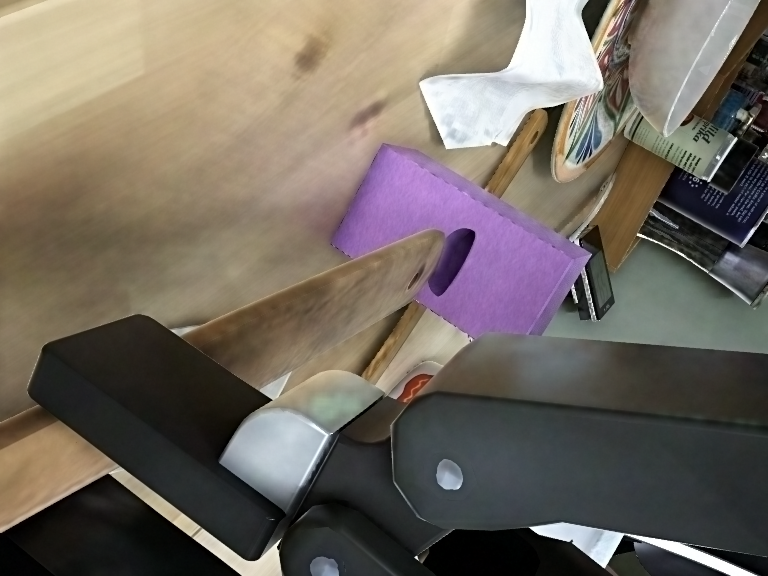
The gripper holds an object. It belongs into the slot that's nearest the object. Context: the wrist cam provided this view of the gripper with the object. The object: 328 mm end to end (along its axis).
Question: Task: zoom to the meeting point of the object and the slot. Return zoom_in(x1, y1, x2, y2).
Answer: zoom_in(310, 60, 640, 390)
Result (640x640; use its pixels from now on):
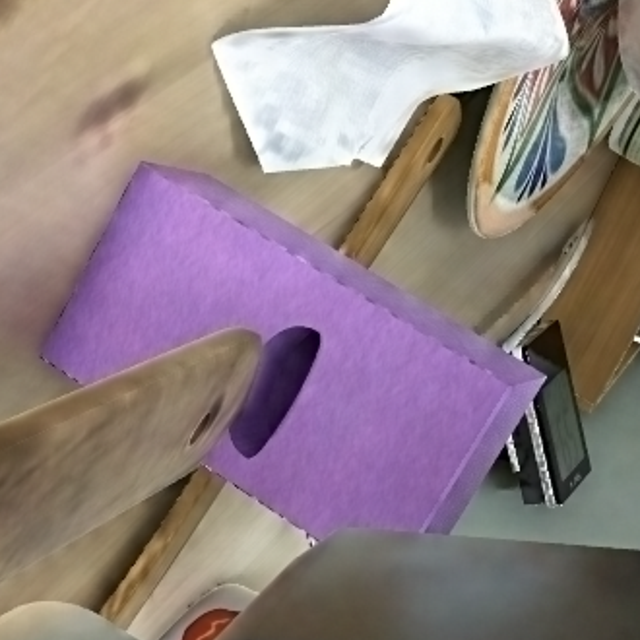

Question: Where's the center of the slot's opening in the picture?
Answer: (268, 387)

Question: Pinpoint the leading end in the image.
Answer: (219, 389)

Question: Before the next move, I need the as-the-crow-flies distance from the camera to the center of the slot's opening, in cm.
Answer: 31.7 cm

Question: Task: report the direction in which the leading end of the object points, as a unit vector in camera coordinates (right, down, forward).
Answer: [0.34, -0.17, 0.92]

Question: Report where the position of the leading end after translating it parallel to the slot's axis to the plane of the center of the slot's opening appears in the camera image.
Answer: (304, 376)

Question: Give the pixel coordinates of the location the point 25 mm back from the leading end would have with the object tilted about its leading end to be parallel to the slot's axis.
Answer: (162, 398)

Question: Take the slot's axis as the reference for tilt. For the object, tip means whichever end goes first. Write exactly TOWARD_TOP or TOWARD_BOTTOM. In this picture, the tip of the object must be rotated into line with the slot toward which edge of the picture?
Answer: TOWARD_BOTTOM

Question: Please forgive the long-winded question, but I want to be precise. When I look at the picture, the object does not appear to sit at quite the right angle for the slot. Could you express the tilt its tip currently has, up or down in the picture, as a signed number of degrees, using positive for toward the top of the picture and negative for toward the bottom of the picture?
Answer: +5°

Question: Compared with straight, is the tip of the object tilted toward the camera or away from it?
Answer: The tip is tilted 2° away from the camera.

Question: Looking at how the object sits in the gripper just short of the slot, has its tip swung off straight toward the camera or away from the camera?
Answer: Its tip has swung 2° away from the camera.

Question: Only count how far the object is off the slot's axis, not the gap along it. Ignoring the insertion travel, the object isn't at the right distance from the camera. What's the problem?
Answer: It's too close to the camera.
